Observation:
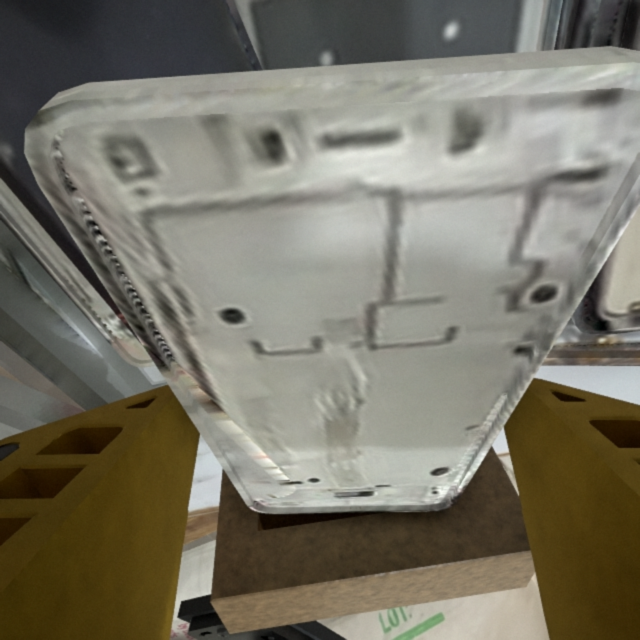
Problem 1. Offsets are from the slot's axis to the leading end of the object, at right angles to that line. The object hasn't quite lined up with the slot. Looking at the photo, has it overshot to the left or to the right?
It has overshot to the left.
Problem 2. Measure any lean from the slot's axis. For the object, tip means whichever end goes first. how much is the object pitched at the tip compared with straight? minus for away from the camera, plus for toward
-12°
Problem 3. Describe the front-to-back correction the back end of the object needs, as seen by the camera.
Leaning away from the camera
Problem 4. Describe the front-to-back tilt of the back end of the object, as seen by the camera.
Leaning toward the camera
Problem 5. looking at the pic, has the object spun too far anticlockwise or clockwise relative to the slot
clockwise
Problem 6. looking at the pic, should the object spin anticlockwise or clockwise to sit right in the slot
anticlockwise
